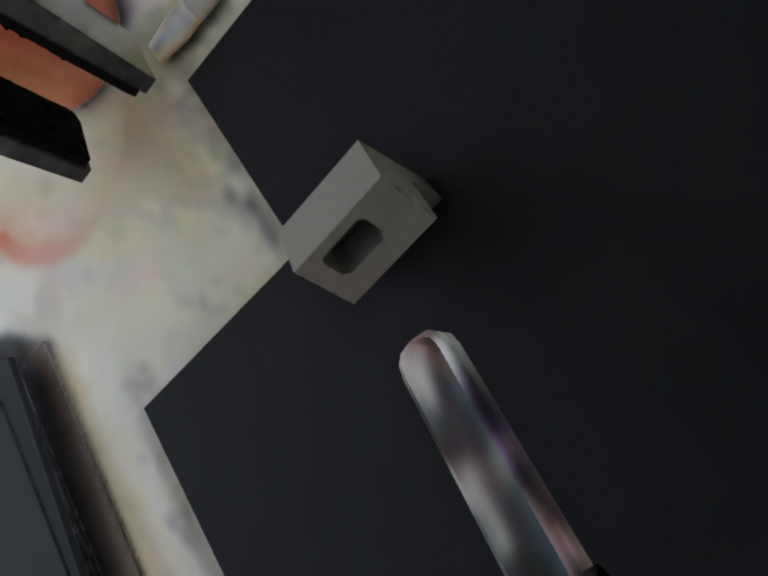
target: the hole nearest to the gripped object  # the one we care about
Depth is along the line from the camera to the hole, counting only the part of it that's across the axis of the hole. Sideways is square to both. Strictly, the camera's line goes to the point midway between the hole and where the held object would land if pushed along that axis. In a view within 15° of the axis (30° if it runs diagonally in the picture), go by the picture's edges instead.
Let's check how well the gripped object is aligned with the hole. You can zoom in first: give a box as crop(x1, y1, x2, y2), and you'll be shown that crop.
crop(300, 120, 720, 540)
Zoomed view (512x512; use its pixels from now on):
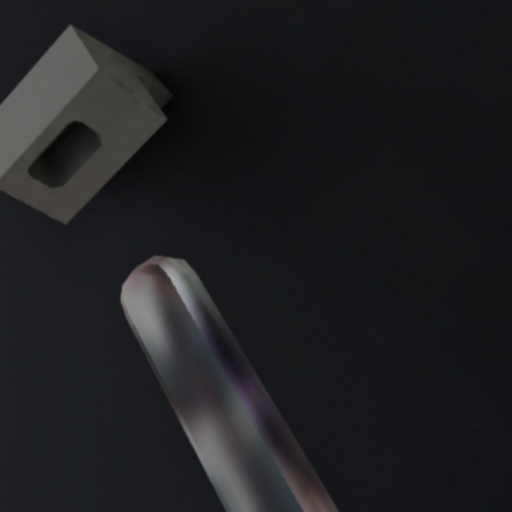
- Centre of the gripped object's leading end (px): x=145, y=268
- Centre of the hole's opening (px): x=65, y=155
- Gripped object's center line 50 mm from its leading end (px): x=257, y=468
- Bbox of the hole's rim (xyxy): [28, 121, 101, 188]
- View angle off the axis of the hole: 39°
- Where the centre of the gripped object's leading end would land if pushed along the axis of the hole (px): x=84, y=153
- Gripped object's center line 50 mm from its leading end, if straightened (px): x=242, y=451

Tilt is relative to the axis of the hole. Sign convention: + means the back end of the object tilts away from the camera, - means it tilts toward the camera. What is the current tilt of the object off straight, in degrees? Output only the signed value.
+15

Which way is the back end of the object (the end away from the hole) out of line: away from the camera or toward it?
Away from the camera

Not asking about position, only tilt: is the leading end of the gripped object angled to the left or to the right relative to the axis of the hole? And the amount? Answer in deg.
Left, 1°

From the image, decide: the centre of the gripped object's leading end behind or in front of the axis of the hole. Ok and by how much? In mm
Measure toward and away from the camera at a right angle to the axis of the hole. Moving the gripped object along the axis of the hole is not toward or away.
Behind, 2 mm

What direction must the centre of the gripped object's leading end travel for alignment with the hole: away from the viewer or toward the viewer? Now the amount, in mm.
Toward, 2 mm

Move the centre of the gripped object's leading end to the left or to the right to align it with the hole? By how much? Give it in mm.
Left, 5 mm

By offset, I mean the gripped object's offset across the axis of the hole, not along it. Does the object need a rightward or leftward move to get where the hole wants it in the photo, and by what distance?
Leftward, 5 mm

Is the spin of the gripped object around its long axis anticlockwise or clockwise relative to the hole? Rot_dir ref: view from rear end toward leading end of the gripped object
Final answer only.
Anticlockwise
